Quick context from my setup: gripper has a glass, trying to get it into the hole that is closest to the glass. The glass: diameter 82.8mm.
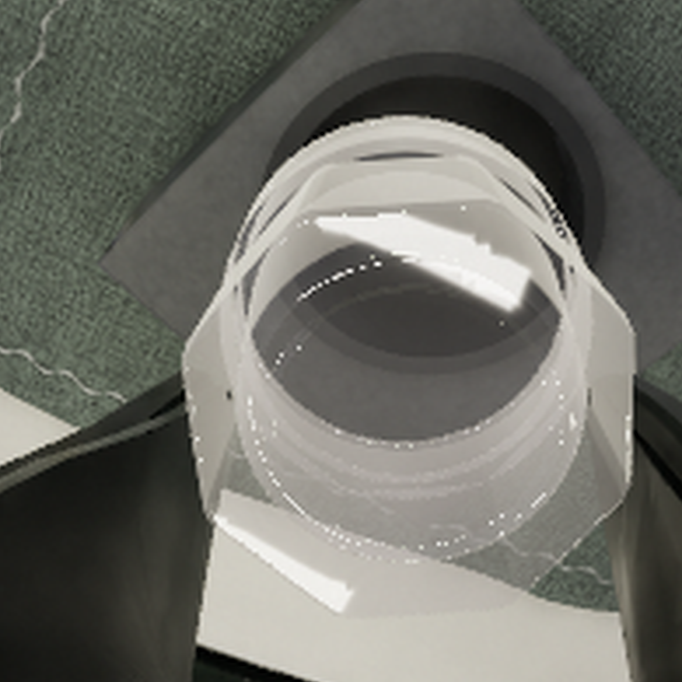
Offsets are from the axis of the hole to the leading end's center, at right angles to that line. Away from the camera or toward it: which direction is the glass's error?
Away from the camera.
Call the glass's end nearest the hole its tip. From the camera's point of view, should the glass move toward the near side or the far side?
Toward the near side.
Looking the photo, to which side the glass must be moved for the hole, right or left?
Right
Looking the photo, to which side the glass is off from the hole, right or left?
Left
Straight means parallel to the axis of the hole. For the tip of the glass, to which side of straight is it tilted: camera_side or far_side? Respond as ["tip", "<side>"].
["tip", "far_side"]
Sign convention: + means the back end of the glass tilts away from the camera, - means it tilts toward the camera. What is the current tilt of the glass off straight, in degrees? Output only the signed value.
-15
